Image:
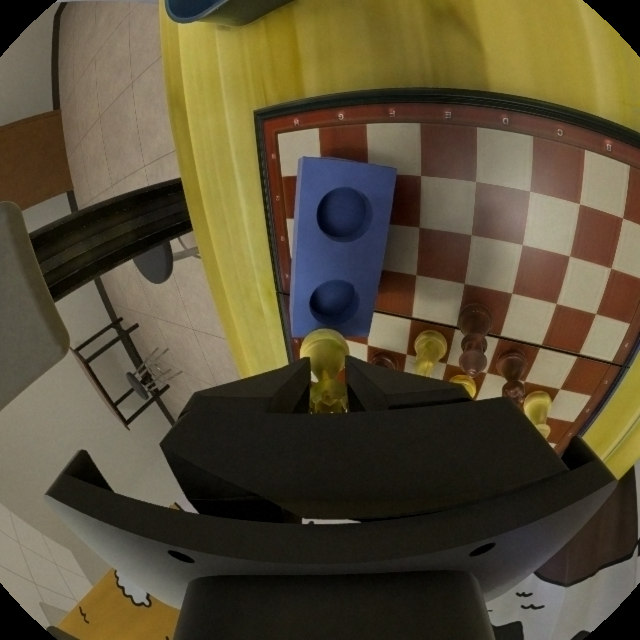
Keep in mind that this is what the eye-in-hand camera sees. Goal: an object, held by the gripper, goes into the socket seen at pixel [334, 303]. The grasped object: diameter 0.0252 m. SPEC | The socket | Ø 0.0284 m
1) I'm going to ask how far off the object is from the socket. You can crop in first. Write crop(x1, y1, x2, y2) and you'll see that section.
crop(200, 220, 420, 440)
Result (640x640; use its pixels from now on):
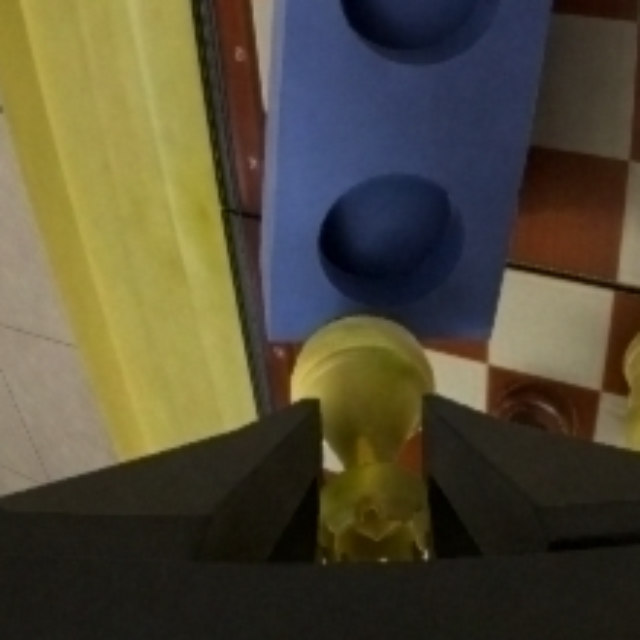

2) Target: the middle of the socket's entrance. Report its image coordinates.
[392, 242]

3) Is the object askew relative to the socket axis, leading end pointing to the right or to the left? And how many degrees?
6° right

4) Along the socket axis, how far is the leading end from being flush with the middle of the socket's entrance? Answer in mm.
17.0 mm

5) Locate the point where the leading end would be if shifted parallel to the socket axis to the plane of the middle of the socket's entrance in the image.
[348, 317]

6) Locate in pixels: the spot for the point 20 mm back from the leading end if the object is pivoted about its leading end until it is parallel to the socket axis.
[379, 437]

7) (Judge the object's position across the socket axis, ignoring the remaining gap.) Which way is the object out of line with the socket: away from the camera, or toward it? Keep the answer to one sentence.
It is out of line away from the camera.

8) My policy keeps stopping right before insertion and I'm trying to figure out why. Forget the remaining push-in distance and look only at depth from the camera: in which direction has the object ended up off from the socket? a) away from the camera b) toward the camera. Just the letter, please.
a

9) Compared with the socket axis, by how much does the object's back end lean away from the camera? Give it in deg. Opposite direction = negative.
1

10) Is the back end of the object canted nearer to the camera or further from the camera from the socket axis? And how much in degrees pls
1° further

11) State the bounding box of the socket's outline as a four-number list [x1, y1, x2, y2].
[317, 173, 464, 307]
